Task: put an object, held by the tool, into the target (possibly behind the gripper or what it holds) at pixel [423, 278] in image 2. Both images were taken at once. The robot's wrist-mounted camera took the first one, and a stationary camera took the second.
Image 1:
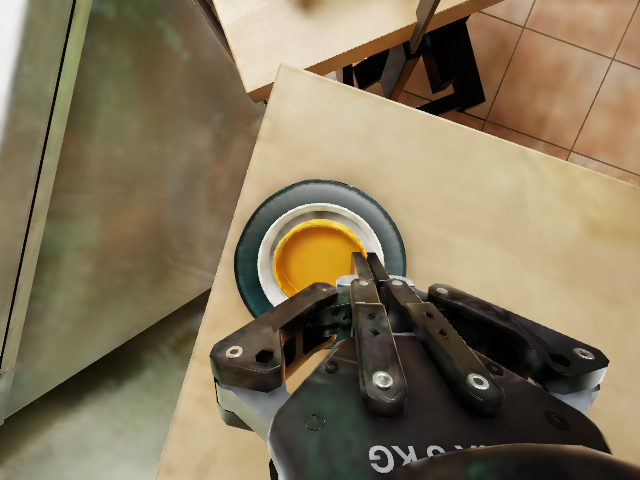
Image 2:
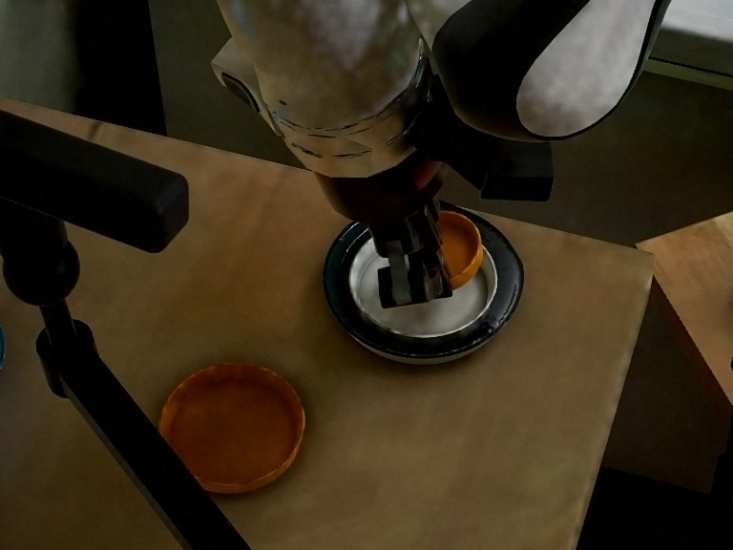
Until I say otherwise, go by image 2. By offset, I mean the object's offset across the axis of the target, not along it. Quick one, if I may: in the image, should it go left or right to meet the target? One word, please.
left
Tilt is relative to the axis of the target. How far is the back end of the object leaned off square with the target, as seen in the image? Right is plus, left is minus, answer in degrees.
-13°
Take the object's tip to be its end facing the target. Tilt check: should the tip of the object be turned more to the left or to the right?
left
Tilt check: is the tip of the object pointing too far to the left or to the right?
right
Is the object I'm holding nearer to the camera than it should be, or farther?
It's nearer than it should be.
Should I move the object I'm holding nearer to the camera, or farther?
I should move it farther.
